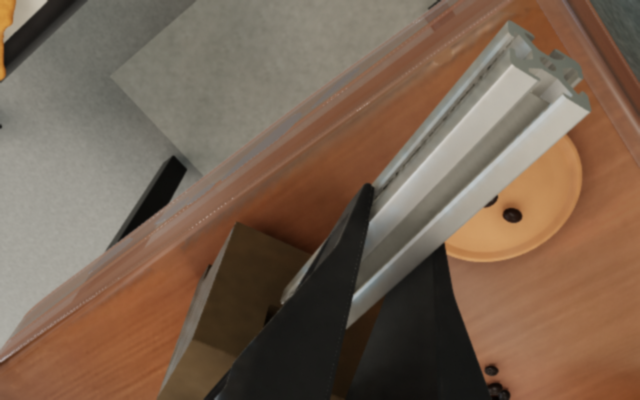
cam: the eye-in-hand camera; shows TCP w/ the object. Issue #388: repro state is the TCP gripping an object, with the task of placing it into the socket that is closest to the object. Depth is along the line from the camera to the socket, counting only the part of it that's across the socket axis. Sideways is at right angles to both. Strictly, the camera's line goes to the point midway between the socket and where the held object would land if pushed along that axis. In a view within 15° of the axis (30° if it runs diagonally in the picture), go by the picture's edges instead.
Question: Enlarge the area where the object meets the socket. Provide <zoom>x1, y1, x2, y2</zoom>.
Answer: <zoom>210, 160, 450, 400</zoom>
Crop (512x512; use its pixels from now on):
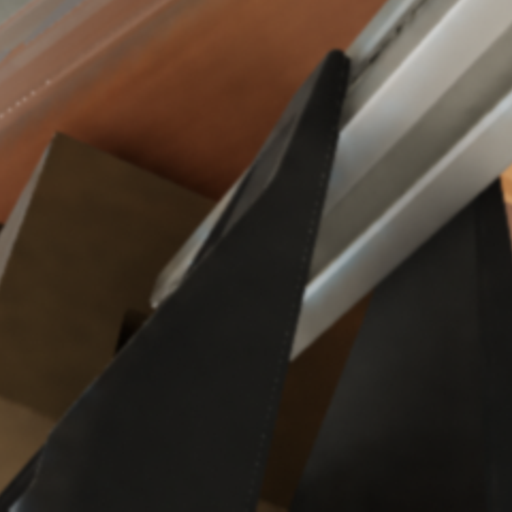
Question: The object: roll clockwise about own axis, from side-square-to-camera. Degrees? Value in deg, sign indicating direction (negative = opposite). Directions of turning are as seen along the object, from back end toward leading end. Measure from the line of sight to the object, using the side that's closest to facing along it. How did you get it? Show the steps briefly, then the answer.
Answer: Across its leading end, its midline runs from (144, 317) to (246, 365)
Square to the camera, that would run from (154, 300) to (237, 383)
So it's rolled about 24° counterclockwise
=> -24
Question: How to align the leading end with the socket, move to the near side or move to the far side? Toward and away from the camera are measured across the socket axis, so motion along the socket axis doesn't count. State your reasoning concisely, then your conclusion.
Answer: Leading end at (195, 341), socket at (169, 375)
Gap along the axis ≈ 8.3 mm
Pushed straight in, it lands at (176, 365)
Its miss has a component of 12.8 px to the far side
Scale that way ≈ 4.19 px/mm
Offset = 12.8 / 4.19 = 3.1 mm
=> Near side
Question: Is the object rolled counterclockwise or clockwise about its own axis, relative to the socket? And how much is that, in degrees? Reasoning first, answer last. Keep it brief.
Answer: Across its leading end, its midline runs from (144, 317) to (246, 365)
Matched to the socket, that would run from (143, 319) to (246, 363)
So it's rolled about 2° clockwise
=> Clockwise, 2°
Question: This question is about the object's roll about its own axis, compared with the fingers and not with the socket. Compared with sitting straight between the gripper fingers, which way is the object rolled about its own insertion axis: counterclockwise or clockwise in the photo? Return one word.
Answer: clockwise
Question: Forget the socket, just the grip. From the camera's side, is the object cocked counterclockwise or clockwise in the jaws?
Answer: clockwise
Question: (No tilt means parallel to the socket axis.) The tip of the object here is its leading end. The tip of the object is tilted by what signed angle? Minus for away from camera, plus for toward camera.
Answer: -6°
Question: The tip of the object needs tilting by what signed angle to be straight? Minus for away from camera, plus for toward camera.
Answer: +6°
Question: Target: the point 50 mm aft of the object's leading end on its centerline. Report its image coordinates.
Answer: (329, 202)
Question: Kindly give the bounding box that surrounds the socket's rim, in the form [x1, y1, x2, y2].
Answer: [101, 306, 230, 448]
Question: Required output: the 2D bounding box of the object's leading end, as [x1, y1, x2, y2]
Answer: [127, 271, 257, 415]
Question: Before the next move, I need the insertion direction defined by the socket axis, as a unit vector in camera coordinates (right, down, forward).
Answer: [-0.44, 0.67, 0.60]
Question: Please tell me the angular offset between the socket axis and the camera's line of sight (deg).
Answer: 40°
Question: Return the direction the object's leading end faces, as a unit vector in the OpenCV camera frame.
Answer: [-0.43, 0.58, 0.69]
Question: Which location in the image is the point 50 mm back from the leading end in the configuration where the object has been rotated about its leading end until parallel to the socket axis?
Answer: (330, 172)
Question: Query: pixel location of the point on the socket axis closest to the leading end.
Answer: (187, 351)
